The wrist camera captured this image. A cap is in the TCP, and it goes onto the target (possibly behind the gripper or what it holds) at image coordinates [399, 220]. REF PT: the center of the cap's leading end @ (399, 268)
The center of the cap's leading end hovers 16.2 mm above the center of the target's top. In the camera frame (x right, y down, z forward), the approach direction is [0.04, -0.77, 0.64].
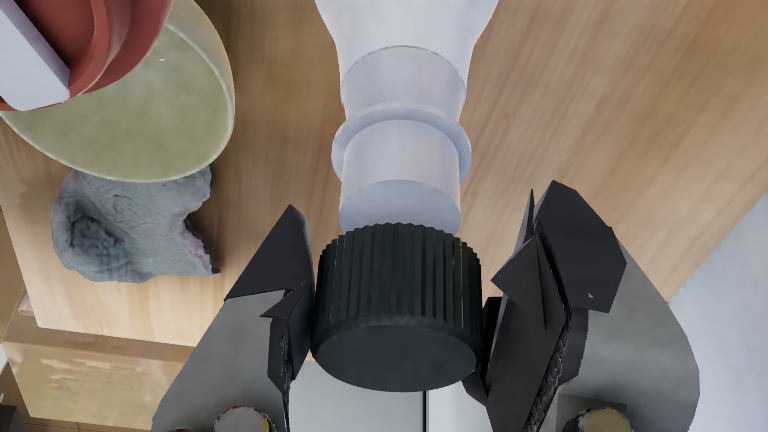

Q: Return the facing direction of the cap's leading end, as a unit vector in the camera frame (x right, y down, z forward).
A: [0.04, -0.81, 0.58]
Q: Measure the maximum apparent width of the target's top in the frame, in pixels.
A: 122 px
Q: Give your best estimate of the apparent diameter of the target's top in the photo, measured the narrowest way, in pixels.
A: 78 px
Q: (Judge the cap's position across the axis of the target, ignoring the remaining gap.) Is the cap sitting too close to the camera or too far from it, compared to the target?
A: Too close
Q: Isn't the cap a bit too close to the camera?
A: Yes
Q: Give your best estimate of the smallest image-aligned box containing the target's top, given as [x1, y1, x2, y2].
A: [338, 179, 460, 257]
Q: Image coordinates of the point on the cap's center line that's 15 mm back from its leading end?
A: (397, 338)
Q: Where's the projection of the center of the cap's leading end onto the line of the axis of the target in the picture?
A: (397, 283)
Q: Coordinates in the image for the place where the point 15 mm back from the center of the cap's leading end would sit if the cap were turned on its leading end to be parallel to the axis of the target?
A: (397, 335)
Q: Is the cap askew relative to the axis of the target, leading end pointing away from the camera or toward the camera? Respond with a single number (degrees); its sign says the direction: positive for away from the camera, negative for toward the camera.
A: -4
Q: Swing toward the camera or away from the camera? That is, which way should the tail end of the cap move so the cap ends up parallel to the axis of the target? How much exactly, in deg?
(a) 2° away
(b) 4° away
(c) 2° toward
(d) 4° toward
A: d
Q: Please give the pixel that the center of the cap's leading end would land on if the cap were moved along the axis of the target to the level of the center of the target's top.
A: (401, 205)
